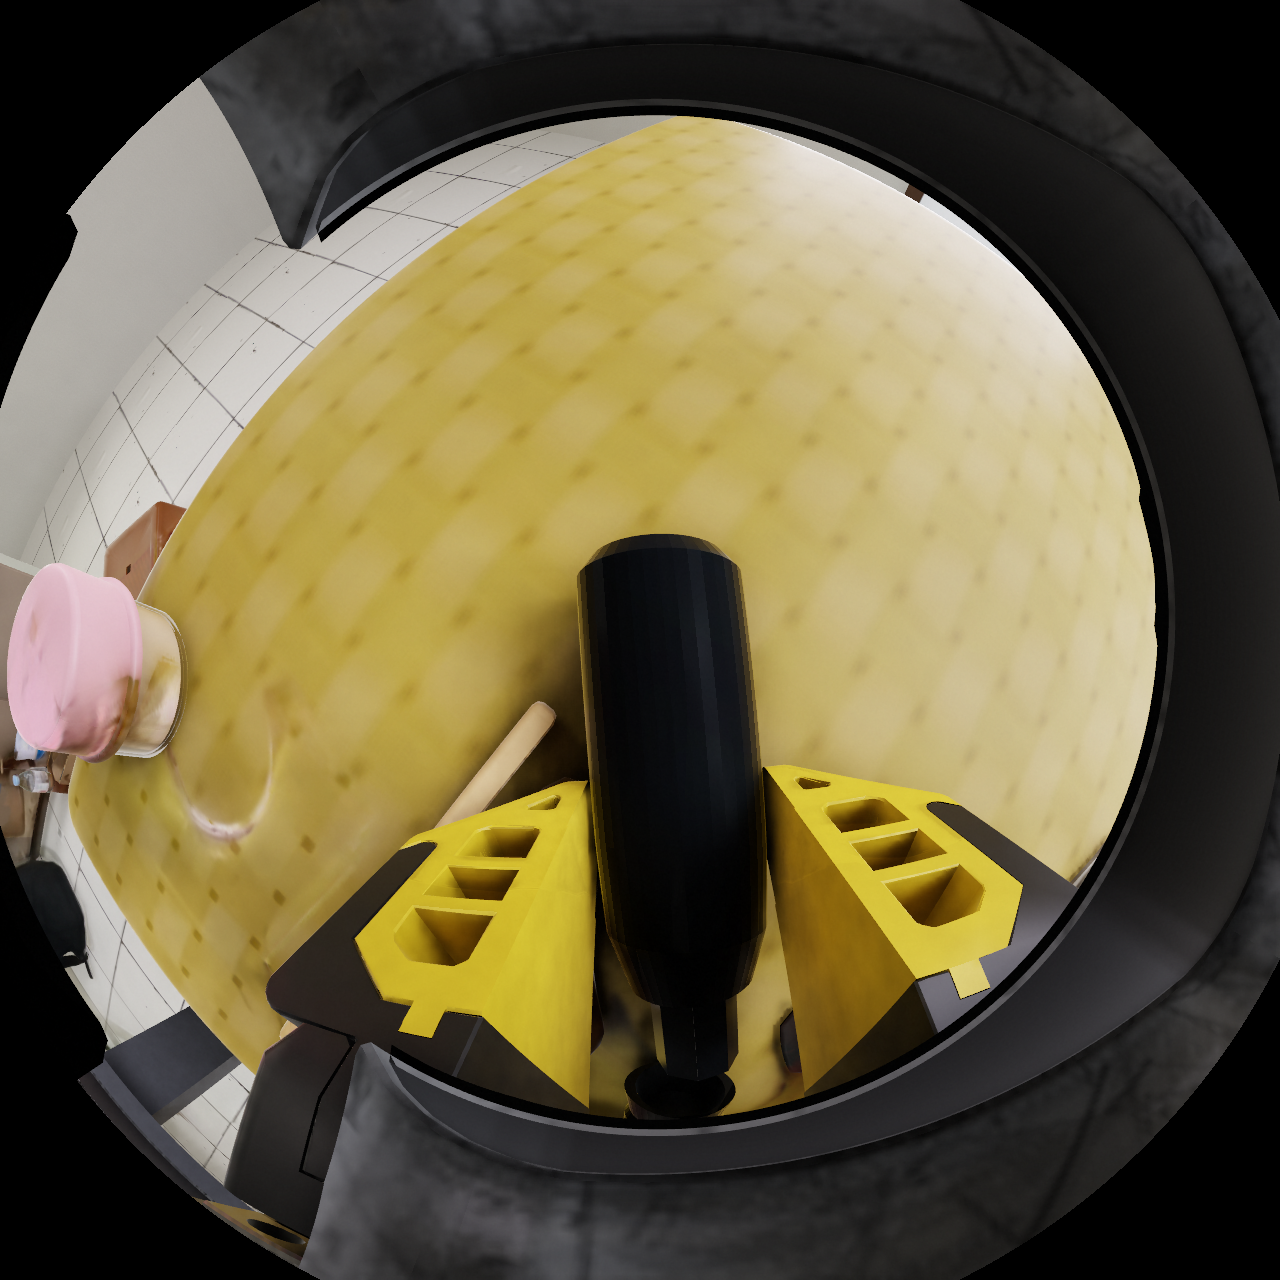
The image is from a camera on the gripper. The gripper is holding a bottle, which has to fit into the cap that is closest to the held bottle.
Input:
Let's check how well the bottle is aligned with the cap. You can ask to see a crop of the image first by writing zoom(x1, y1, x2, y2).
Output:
zoom(530, 800, 930, 1200)
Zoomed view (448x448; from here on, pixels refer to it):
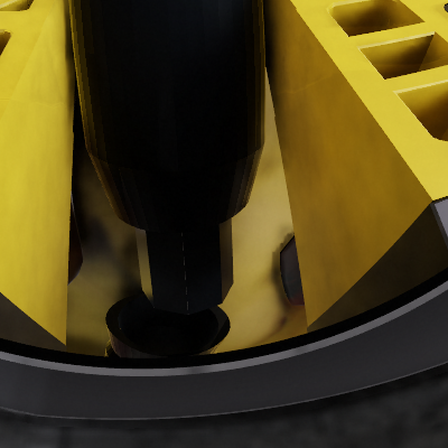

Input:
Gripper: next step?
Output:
Tilt the bottle's back end 11 degrees to the right and 3 degrees further from the camera, pivoting on its leading end. Shift the bottle 2.4 mm to the left and 2.4 mm nearer to the camera. Then guide it straight in.
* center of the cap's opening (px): (168, 322)
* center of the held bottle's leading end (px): (187, 287)
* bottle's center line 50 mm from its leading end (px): (174, 79)
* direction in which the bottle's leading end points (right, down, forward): [0.08, 0.98, -0.16]
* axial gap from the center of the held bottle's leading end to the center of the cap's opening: 9.3 mm
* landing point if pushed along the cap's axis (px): (181, 317)
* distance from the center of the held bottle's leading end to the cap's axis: 3.4 mm
